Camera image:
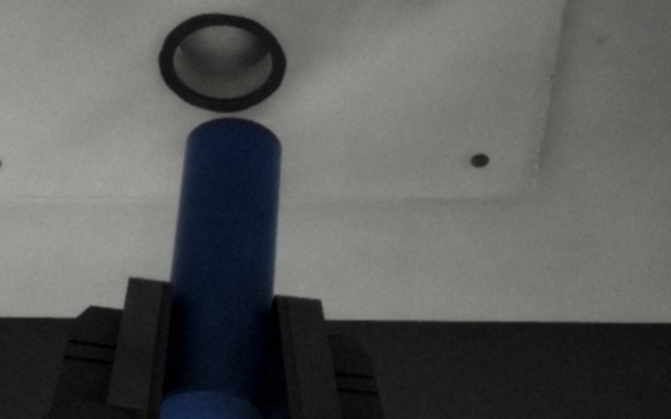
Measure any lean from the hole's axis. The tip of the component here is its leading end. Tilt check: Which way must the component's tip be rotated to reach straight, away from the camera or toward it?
The tip must be rotated 7° away from the camera.
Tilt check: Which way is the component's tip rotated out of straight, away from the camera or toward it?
The tip is rotated 7° toward the camera.
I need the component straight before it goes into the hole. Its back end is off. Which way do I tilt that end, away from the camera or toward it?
Toward the camera.
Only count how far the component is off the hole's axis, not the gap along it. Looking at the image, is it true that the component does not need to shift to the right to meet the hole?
Yes
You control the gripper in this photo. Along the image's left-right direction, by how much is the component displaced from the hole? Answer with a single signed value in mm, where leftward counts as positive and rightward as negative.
-2.8 mm
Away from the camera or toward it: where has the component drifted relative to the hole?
Away from it
